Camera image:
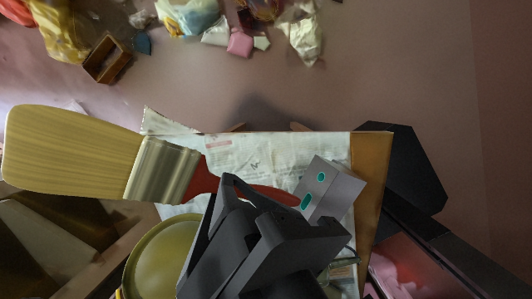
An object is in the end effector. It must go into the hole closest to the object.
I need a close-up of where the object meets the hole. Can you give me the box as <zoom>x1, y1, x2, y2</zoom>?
<zoom>240, 160, 340, 260</zoom>
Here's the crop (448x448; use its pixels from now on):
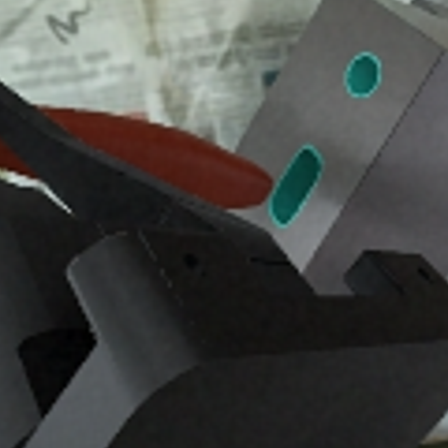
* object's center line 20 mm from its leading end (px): (219, 180)
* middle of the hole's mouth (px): (295, 186)
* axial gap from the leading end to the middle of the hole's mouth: 7.9 mm
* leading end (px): (268, 190)
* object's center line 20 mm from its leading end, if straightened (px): (214, 176)
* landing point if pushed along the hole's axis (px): (289, 195)

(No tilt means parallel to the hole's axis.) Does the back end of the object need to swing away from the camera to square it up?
Yes

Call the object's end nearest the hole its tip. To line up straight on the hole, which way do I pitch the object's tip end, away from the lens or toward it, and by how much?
Toward the lens, 7.1°
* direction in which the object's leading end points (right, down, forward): [0.81, 0.32, 0.50]

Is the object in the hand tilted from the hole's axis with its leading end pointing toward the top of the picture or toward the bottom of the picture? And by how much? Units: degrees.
1.6° up

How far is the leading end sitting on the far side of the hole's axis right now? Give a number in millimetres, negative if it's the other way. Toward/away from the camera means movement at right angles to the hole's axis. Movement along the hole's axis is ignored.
+1.8
